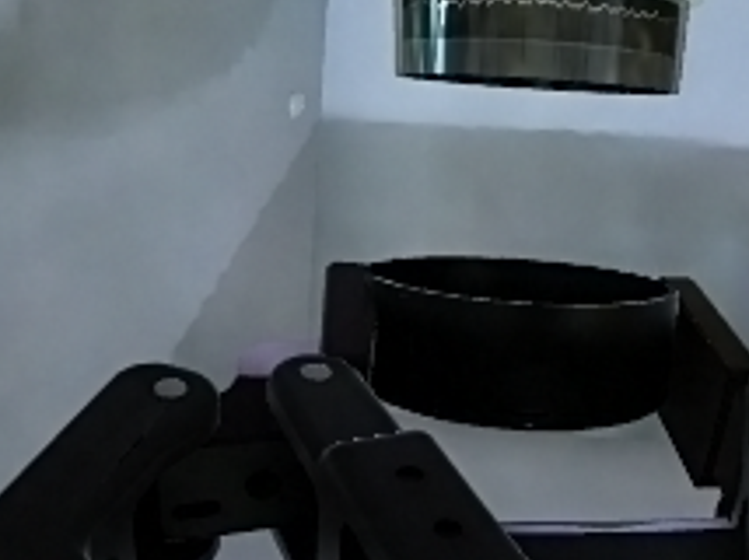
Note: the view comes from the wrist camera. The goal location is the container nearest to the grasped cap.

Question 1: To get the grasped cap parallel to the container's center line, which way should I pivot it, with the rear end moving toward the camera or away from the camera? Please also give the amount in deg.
away, 1.4°
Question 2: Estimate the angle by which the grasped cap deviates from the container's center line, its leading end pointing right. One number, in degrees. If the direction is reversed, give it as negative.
-0.3
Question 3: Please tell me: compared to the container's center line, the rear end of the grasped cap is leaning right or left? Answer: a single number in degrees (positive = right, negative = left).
+0.3
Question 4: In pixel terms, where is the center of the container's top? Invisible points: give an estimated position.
(536, 84)
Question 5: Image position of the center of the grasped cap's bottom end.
(520, 277)
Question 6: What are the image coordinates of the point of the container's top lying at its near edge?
(537, 78)
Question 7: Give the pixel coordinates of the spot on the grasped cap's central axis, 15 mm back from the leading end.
(513, 362)
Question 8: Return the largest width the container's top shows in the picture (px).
286 px
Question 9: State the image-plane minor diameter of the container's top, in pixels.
11 px
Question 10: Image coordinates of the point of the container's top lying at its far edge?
(536, 89)
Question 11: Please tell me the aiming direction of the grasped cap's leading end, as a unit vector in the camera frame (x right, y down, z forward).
[0.06, -1.00, -0.01]
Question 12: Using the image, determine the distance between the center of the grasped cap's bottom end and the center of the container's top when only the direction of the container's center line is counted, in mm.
33 mm
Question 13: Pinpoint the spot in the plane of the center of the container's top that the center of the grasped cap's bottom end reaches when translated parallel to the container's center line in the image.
(534, 84)
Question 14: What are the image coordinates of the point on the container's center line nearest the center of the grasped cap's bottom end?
(523, 277)
